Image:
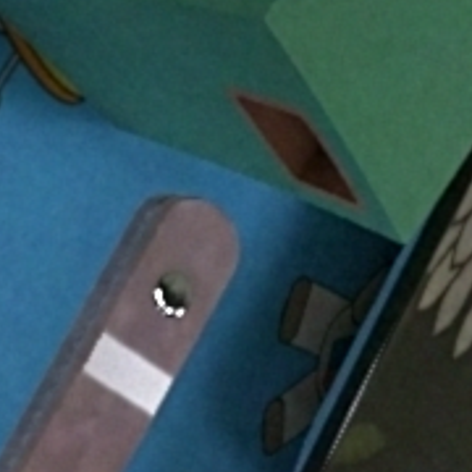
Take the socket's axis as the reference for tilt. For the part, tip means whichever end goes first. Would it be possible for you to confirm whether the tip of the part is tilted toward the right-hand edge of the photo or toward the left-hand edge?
It is tilted toward the left-hand edge.

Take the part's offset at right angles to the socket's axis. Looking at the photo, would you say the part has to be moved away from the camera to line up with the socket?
No

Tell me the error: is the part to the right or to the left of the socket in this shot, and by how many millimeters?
To the left, 5 millimeters

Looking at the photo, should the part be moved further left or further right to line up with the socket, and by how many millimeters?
Further right, 5 mm

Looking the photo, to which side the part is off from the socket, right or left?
Left
